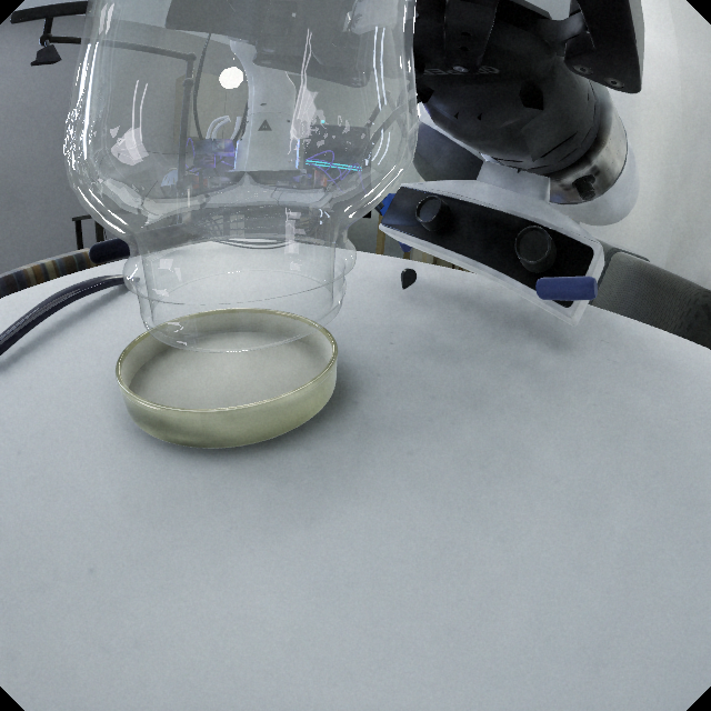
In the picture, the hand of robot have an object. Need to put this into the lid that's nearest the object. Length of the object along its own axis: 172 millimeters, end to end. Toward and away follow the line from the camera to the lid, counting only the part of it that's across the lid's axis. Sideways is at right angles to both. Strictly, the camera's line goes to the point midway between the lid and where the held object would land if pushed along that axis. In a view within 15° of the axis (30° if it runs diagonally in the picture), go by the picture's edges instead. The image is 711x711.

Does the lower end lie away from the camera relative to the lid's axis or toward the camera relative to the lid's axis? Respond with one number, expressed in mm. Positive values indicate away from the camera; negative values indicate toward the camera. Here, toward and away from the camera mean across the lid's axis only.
4.6
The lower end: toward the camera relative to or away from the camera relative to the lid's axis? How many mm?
away, 4.6 mm
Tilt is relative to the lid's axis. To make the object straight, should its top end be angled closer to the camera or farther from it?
It should be angled farther from the camera.
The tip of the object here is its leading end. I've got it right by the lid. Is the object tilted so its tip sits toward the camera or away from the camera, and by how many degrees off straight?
Tip away from the camera, 6°
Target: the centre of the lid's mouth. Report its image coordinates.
(224, 344)
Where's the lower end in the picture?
(241, 300)
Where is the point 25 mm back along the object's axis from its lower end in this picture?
(237, 215)
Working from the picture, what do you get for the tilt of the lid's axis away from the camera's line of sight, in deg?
66°
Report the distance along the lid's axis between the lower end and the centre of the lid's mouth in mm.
11.3 mm
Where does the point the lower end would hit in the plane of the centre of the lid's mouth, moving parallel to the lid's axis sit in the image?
(244, 336)
